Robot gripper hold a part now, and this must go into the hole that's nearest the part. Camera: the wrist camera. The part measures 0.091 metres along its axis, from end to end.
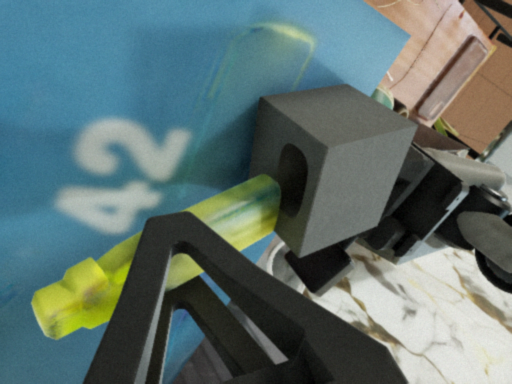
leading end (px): (270, 202)
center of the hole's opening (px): (290, 181)
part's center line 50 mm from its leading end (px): (166, 255)
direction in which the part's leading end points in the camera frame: [0.72, -0.34, 0.60]
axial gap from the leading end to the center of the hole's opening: 2.0 mm
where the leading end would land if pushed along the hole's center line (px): (274, 200)
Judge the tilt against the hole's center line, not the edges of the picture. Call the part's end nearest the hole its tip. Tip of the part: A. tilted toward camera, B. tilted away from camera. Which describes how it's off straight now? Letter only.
B
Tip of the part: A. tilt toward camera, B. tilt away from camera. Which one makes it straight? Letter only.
A
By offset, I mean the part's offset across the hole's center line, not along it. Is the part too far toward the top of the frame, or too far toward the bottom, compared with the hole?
Too far toward the bottom
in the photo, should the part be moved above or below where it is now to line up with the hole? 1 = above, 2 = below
1
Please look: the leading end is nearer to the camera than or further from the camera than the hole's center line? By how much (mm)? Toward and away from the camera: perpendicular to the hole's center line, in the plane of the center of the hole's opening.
further, 14.8 mm
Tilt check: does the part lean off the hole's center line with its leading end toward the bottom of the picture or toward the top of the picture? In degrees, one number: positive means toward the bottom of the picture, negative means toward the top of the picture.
-7
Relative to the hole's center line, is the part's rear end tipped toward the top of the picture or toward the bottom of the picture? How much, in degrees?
down, 7 degrees
